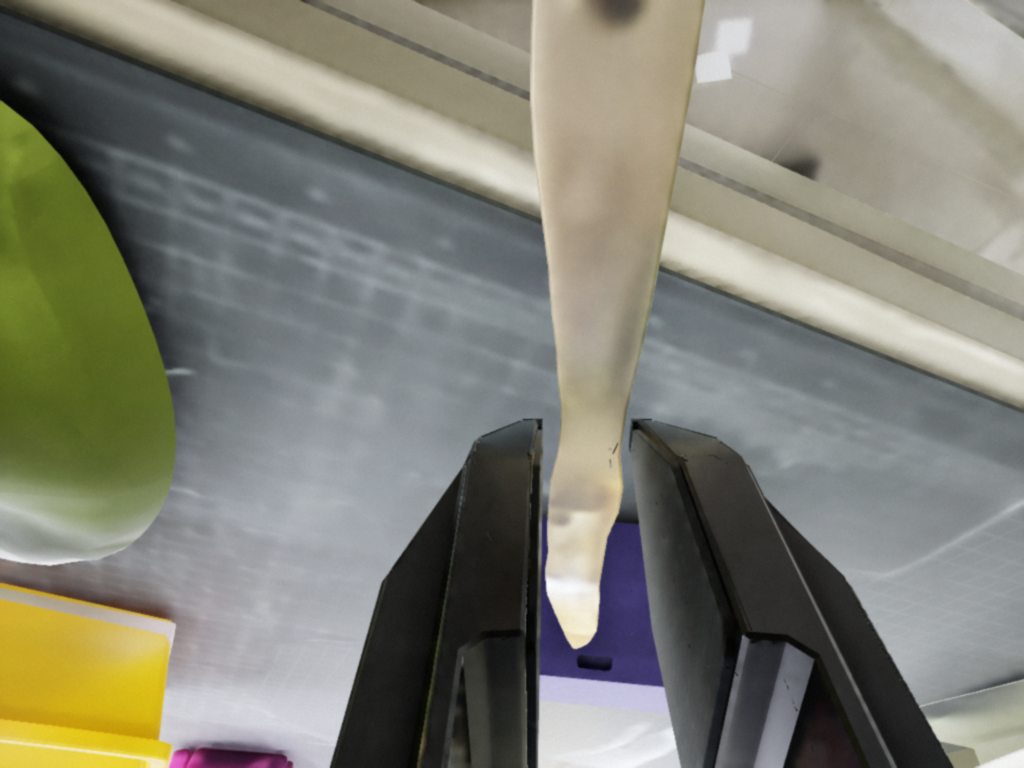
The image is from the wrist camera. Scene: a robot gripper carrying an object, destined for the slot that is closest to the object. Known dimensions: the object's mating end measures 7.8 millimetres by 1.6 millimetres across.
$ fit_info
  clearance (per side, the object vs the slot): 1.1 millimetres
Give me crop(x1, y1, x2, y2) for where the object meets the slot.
crop(510, 580, 640, 710)
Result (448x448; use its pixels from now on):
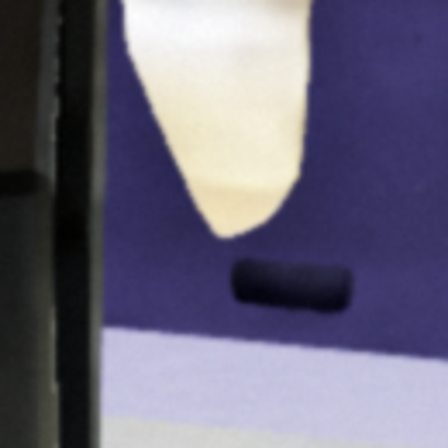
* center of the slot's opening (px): (292, 286)
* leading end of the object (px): (227, 234)
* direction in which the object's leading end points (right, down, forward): [0.04, 0.67, 0.74]
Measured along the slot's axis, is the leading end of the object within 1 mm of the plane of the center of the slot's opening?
no
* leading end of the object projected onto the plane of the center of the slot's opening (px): (215, 323)
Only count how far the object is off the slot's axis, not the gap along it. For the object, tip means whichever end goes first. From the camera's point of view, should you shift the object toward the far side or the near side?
The far side
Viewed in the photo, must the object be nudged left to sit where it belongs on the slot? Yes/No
No
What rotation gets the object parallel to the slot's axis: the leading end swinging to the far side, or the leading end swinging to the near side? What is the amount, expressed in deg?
far side, 0.7°
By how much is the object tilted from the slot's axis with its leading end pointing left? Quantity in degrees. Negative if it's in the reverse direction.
-1.0
